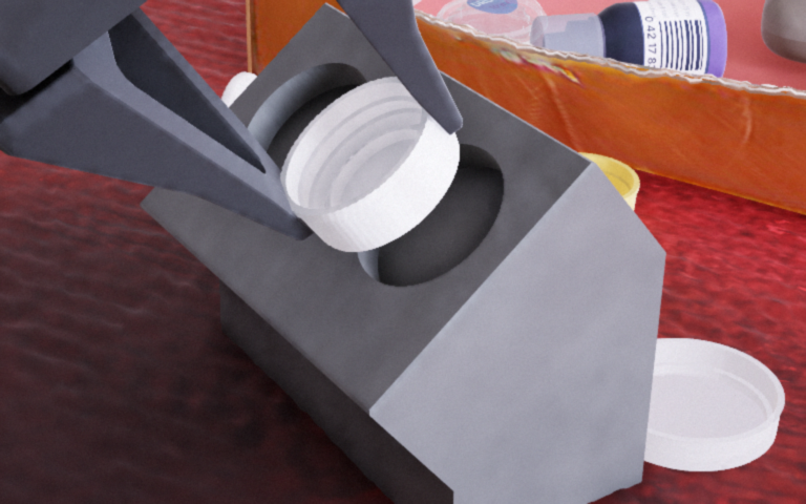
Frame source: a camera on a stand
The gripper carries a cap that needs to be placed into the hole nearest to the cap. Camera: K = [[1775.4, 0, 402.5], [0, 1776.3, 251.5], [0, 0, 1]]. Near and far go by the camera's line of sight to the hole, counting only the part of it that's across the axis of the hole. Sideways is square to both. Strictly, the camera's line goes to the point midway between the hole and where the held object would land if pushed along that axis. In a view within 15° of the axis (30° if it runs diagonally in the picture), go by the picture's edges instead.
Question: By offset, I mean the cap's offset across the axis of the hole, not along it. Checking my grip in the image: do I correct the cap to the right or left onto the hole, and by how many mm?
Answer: Right, 2.1 mm
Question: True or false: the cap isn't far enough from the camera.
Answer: True
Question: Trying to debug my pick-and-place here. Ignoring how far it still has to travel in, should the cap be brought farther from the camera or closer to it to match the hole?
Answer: Farther
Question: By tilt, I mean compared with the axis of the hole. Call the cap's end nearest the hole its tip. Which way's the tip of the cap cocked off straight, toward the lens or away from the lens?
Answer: Toward
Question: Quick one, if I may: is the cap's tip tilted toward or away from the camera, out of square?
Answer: Toward
